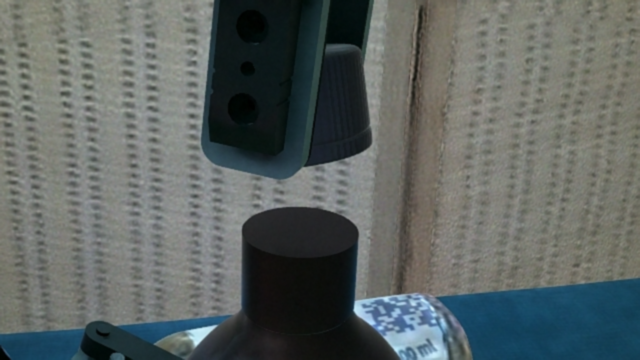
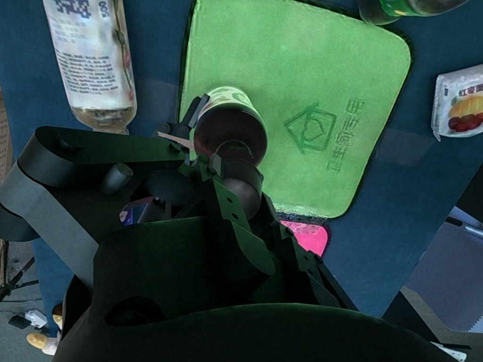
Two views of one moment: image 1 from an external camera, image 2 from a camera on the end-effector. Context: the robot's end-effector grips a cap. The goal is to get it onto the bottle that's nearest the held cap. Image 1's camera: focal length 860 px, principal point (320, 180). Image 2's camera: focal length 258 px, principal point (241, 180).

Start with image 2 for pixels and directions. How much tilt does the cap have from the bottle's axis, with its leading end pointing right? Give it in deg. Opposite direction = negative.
11.8

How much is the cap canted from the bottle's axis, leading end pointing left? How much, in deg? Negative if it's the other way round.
-11.8

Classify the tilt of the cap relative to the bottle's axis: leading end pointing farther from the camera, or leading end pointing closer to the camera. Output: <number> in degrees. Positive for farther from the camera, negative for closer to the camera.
-3.5

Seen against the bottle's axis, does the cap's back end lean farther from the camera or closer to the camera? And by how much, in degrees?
Farther, 3.5 deg

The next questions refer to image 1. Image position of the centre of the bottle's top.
(300, 230)

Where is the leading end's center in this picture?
(301, 152)

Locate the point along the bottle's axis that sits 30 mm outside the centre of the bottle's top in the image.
(306, 110)

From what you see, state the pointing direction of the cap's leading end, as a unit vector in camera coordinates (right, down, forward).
[0.11, 0.96, 0.25]

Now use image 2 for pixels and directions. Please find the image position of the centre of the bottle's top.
(234, 167)

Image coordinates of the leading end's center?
(236, 181)

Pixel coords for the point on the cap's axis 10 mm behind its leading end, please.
(234, 189)

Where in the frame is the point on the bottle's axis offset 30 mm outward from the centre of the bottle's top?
(238, 187)

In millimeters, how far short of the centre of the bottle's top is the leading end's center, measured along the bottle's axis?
19.8 mm

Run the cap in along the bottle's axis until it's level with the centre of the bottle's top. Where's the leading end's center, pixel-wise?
(234, 168)

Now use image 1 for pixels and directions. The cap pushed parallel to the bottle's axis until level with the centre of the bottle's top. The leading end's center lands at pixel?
(297, 230)

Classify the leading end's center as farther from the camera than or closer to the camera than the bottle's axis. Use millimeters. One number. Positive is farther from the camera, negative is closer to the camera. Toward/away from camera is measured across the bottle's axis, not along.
0.0

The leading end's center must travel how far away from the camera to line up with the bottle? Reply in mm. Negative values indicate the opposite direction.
0.0
